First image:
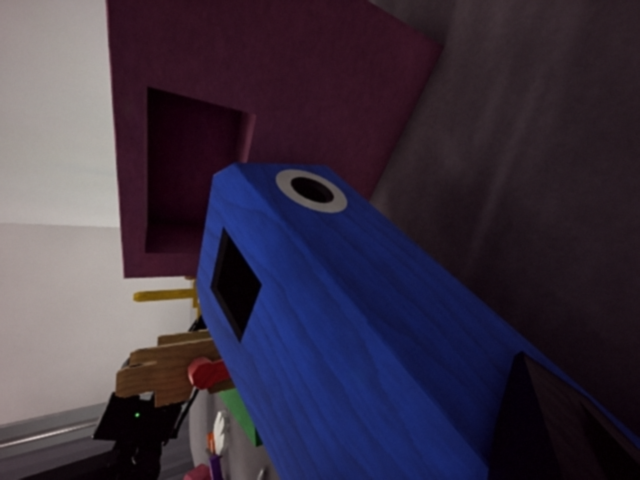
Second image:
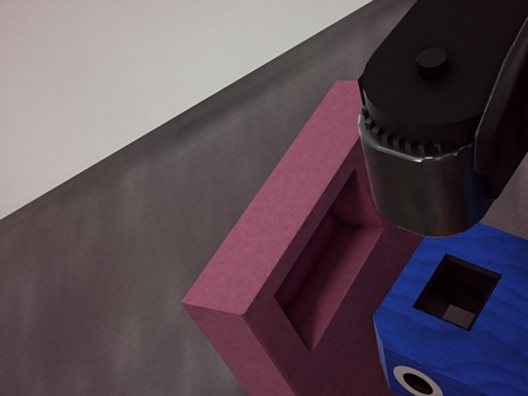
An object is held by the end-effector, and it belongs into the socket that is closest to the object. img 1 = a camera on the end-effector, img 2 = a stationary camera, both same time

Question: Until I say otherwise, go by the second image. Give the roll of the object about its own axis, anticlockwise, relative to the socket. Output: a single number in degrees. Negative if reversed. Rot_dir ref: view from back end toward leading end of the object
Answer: 0

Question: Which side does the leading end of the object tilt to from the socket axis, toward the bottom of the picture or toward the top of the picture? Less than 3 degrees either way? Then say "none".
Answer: Up

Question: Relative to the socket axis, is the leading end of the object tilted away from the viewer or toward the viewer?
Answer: Toward

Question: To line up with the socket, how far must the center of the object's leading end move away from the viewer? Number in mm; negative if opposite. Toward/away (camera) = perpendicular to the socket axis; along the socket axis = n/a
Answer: -11

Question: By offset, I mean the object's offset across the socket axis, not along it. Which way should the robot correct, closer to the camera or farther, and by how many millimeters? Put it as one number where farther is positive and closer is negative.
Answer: -11 mm

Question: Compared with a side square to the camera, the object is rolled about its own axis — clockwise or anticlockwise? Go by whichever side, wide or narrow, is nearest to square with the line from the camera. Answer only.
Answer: Clockwise
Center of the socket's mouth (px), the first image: (196, 189)
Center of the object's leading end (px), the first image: (247, 230)
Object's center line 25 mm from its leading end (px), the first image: (289, 288)
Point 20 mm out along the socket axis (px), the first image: (200, 221)
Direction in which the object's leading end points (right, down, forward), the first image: [-0.59, -0.65, 0.48]
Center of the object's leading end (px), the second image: (406, 293)
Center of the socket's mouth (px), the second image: (333, 259)
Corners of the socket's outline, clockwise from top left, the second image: (355, 167), (384, 228), (310, 355), (273, 296)
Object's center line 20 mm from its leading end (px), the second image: (461, 316)
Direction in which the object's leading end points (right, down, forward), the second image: [-0.82, -0.32, 0.48]
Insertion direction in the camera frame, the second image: [-0.77, -0.07, 0.64]
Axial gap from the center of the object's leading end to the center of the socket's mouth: 24 mm
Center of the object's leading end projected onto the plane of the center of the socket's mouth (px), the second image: (347, 284)
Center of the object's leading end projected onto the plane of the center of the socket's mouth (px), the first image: (234, 193)
